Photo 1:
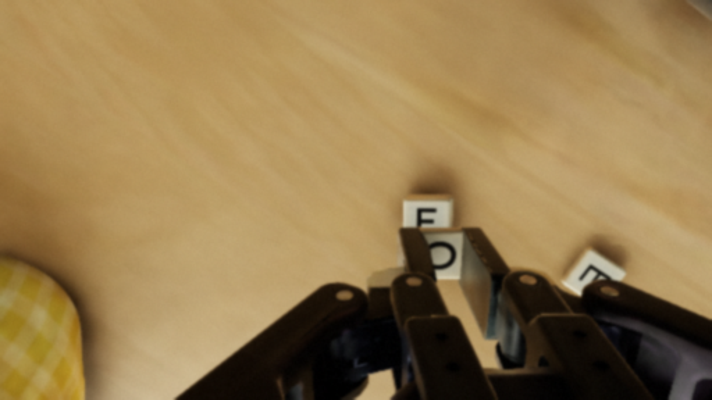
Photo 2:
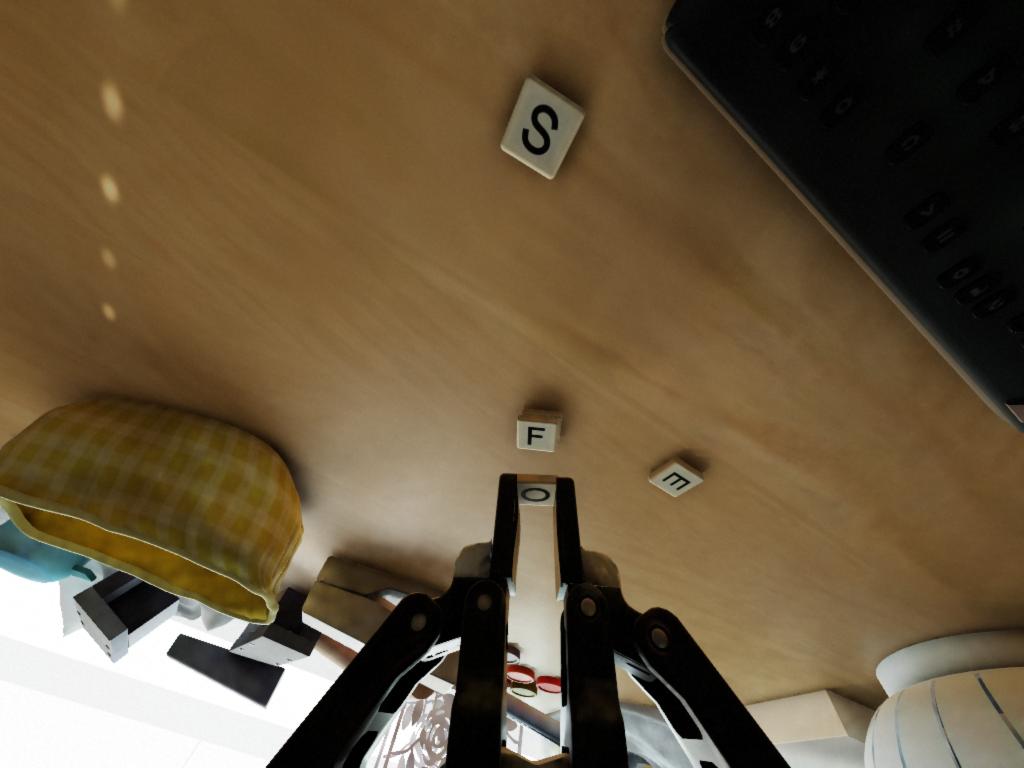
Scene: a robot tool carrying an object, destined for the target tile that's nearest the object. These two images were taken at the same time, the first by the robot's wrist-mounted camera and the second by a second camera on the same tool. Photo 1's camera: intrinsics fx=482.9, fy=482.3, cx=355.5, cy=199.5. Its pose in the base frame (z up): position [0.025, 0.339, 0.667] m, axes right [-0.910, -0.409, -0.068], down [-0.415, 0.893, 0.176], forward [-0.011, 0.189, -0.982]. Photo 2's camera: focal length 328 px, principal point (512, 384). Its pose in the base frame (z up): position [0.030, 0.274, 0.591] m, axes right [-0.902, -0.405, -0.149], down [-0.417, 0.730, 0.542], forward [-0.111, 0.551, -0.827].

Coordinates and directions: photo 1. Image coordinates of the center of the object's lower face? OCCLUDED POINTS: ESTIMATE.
(437, 250)
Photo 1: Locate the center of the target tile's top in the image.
(426, 221)
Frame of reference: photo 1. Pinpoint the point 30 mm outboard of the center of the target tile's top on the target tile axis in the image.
(433, 241)
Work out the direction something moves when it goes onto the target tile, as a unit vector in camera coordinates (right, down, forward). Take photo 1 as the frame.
[0.07, -0.18, 0.98]
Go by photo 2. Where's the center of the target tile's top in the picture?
(536, 436)
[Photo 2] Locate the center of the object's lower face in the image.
(535, 485)
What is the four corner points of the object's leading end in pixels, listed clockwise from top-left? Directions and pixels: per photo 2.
(512, 472), (560, 474), (556, 498), (513, 496)
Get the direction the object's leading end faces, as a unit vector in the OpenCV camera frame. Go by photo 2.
[0.06, -0.67, 0.74]
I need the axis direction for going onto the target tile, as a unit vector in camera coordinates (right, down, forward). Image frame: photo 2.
[0.15, -0.54, 0.83]
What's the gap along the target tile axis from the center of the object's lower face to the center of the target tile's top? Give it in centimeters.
2.43 cm
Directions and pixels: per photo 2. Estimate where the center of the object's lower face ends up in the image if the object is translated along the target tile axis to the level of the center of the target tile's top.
(540, 444)
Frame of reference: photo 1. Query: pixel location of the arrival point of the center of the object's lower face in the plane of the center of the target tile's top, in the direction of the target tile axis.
(431, 234)
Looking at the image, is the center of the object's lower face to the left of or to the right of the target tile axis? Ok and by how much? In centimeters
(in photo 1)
right, 0.20 cm
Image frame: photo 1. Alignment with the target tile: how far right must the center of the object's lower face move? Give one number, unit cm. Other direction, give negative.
-0.20
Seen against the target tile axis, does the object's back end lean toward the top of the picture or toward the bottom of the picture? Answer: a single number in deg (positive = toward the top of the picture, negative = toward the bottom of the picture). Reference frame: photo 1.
-9
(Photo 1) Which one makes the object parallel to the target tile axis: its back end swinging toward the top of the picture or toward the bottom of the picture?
up
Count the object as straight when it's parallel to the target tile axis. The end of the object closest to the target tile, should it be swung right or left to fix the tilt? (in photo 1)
It should be swung right.
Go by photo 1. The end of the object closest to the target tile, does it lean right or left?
It leans left.
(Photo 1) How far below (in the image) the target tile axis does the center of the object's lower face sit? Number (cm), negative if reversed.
0.50
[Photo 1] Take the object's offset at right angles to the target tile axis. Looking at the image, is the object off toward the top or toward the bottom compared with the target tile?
It's off toward the bottom of the image.
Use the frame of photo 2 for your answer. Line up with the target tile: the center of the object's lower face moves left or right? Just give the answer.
left
